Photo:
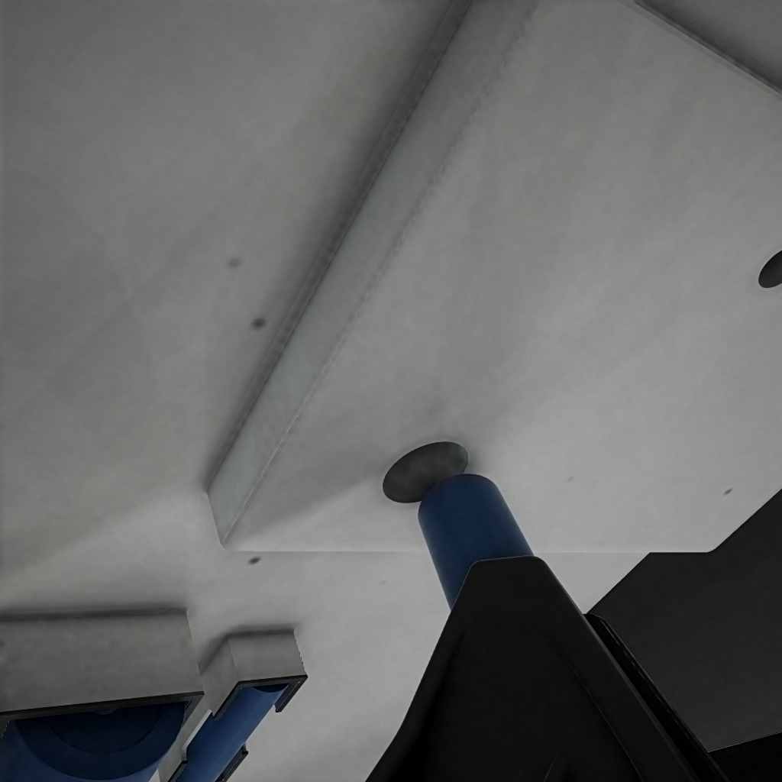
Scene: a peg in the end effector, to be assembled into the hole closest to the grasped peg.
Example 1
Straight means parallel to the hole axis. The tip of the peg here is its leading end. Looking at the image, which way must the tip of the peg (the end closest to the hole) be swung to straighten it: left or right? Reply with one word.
left
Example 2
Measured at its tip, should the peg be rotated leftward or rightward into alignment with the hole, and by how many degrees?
Leftward, 3°
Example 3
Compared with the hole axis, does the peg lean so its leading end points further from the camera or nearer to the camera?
further
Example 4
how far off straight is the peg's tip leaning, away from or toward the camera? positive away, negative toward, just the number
+20°
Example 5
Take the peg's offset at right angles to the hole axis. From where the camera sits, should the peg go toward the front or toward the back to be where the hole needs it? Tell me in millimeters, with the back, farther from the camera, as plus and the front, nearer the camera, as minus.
-4.5 mm
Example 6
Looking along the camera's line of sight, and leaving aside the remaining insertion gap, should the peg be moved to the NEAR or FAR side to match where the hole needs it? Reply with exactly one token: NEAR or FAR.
NEAR
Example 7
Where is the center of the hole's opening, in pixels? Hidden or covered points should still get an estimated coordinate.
x=426, y=473
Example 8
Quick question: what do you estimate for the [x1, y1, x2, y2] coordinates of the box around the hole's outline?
[383, 442, 467, 503]
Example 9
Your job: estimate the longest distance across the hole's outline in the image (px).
91
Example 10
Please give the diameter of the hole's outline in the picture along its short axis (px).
50
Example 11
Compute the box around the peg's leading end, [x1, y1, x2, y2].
[417, 472, 501, 542]
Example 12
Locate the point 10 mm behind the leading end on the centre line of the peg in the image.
x=475, y=543
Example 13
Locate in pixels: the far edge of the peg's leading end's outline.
x=473, y=537
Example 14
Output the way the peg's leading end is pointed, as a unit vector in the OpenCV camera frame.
[-0.19, -0.48, 0.86]
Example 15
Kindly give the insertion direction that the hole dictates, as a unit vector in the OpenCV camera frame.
[-0.35, -0.69, 0.63]
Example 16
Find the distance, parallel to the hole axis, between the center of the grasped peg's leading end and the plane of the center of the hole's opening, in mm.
7.0 mm
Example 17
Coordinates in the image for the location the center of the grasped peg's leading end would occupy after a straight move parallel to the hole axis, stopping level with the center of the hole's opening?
x=444, y=479
